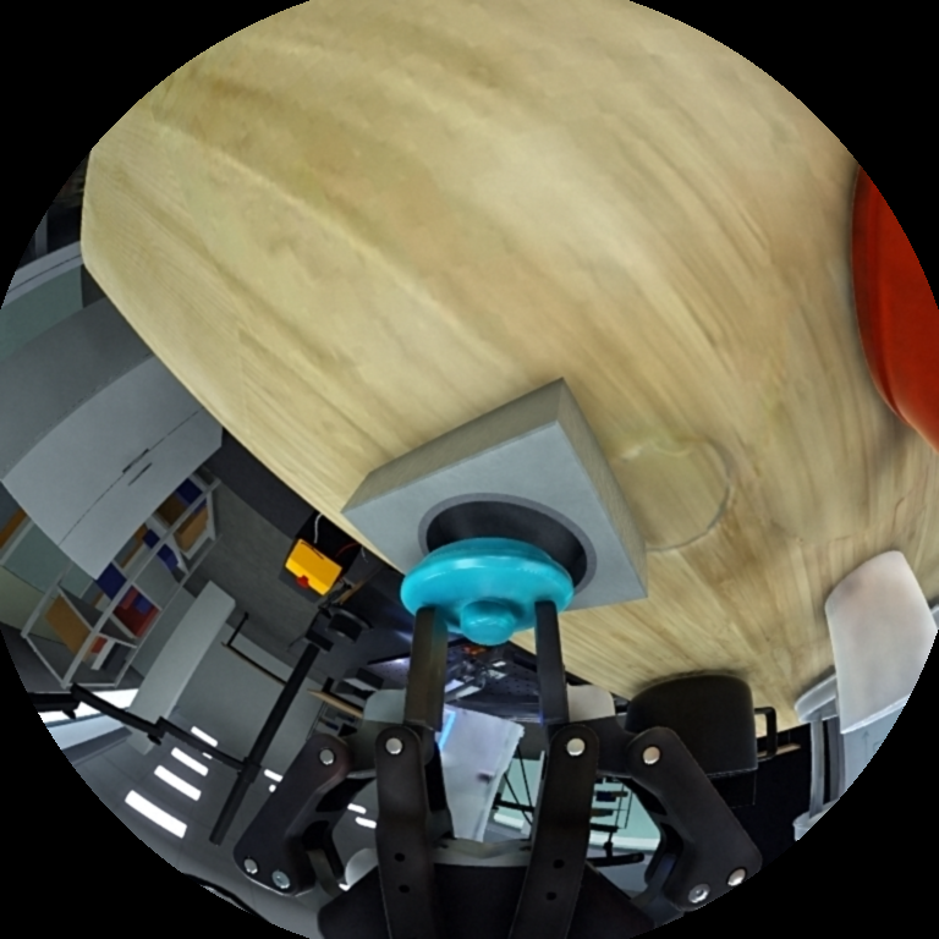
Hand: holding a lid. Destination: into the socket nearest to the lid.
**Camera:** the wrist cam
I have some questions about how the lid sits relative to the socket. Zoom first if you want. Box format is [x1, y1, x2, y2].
[350, 400, 680, 730]
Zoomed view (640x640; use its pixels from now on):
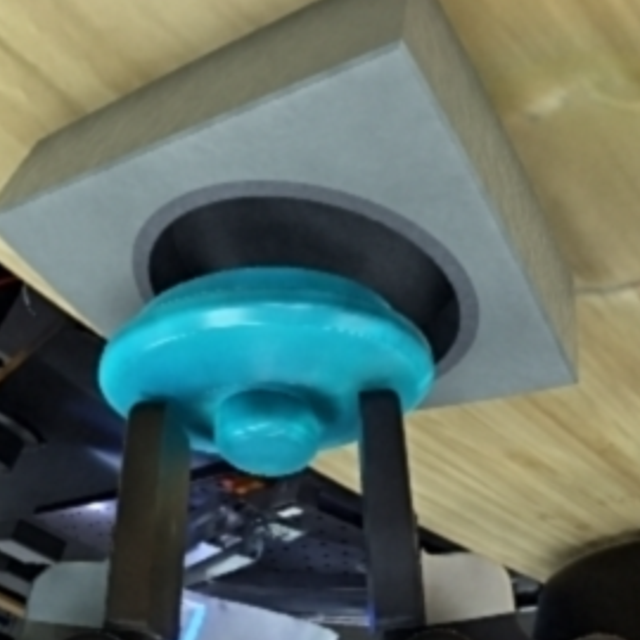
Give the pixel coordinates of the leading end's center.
(264, 343)
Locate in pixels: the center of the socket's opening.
(298, 311)
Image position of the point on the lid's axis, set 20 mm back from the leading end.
(266, 447)
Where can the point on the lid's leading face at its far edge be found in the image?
(249, 400)
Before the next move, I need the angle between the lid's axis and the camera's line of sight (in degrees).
60°
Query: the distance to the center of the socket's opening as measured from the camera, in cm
12.1 cm
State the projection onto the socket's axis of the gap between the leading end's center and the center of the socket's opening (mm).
6.8 mm
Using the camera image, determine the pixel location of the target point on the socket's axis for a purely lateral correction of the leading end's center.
(289, 341)
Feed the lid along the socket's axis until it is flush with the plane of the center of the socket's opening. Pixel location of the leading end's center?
(274, 313)
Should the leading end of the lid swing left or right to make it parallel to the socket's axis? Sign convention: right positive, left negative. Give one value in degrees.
+16
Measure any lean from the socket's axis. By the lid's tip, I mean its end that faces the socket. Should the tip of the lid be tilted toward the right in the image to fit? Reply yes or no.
yes
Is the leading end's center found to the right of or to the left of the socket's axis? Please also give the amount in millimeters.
Left, 4.0 mm
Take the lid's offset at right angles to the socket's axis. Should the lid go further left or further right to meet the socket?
right
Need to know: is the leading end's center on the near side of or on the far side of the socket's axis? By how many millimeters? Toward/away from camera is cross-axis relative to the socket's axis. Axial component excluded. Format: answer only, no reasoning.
Far side, 2.9 mm
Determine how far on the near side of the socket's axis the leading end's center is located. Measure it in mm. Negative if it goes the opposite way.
-2.9
